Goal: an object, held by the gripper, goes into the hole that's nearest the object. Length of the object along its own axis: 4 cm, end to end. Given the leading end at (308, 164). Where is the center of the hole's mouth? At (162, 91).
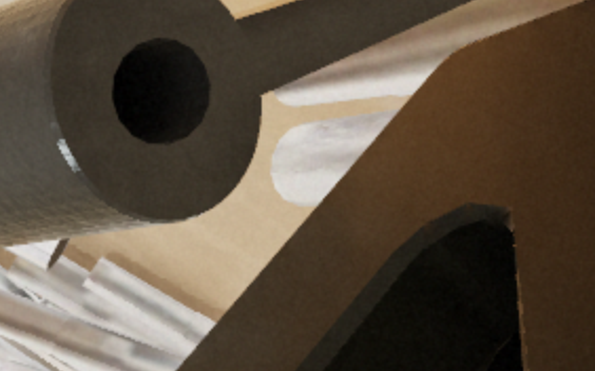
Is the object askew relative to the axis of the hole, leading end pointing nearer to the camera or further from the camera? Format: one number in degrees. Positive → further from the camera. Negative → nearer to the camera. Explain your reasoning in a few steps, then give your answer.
If it were straight, the object would be seen about 43° from end-on
It's seen about 39° from end-on
Its back end leans 43 - 39 = 4° nearer to the camera, so its leading end points further from the camera
Answer: 4

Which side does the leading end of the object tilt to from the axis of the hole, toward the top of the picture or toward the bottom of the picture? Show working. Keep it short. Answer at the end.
Leading end at (308, 164)
10 mm back along its center line: (418, 155)
If it were straight, that would be at (425, 144)
The difference has a component of 9.4 px toward the bottom of the picture
At about 17.48 px/mm, that's 9.4 / 17.48 = 0.5 mm
Its back end leans asin(0.5 / 10) = 3° that way, so its leading end points toward the top of the picture
Answer: Up

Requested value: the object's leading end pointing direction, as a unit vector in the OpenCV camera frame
[-0.66, 0.03, 0.75]

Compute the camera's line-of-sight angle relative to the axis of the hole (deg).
38°

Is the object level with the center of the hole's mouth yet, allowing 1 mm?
No

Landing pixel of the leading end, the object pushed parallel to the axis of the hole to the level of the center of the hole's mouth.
(181, 186)

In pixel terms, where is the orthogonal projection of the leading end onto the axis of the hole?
(288, 59)

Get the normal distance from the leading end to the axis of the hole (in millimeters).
6.6 mm
